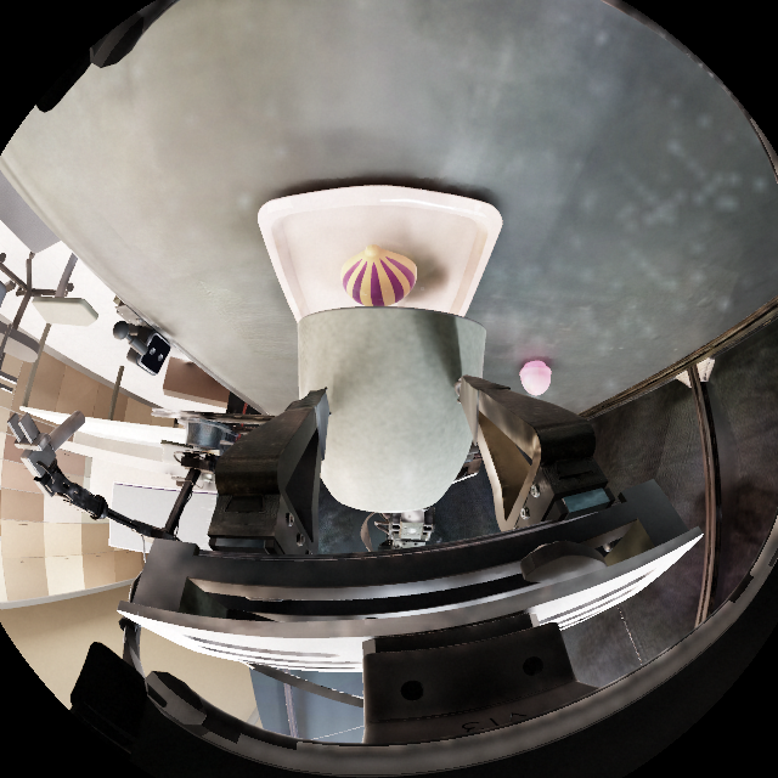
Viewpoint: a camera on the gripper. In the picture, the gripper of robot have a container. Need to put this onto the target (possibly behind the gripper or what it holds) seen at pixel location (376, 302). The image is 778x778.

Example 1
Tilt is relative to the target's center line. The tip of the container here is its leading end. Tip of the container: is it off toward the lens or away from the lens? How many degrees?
Toward the lens, 19°
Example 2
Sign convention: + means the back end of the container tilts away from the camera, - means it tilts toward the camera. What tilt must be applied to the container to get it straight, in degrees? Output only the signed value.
-19
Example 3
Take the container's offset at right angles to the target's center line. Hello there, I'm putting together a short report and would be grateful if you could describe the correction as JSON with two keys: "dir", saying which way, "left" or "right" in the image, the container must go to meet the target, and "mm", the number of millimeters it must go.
{"dir": "left", "mm": 11}
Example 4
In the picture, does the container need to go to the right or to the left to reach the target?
It needs to go to the left.
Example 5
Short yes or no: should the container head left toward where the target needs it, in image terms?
Yes
